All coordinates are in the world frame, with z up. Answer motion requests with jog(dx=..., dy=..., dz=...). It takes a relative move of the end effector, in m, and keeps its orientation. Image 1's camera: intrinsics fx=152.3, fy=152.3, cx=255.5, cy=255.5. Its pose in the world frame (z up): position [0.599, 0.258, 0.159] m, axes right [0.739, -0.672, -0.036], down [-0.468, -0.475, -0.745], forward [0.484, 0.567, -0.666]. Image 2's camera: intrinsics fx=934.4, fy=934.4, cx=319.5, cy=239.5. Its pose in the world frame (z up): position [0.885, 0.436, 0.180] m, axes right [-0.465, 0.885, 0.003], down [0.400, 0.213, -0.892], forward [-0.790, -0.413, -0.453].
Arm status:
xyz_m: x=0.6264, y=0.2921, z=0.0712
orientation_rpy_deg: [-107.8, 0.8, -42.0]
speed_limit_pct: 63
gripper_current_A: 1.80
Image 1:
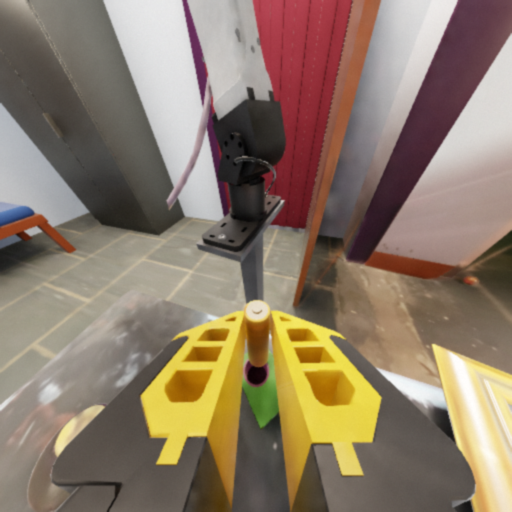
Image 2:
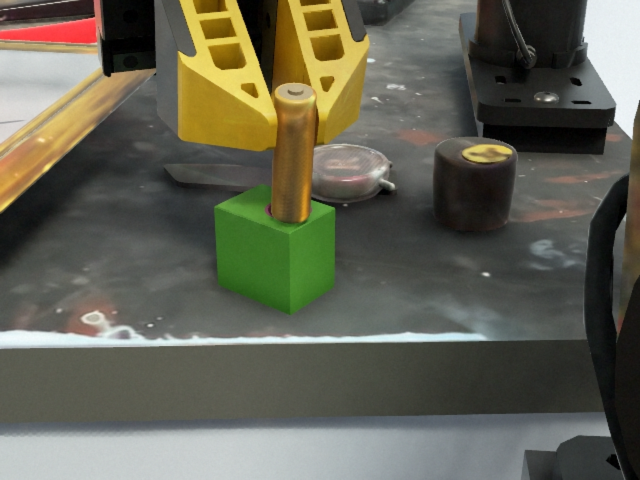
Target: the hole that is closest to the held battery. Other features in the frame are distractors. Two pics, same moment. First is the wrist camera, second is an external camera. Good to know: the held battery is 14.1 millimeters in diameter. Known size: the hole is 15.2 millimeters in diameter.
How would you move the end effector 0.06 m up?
jog(dx=0.0000, dy=0.0000, dz=0.0600)
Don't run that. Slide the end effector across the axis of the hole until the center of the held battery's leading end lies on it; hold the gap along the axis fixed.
jog(dx=-0.0062, dy=-0.0045, dz=0.0000)
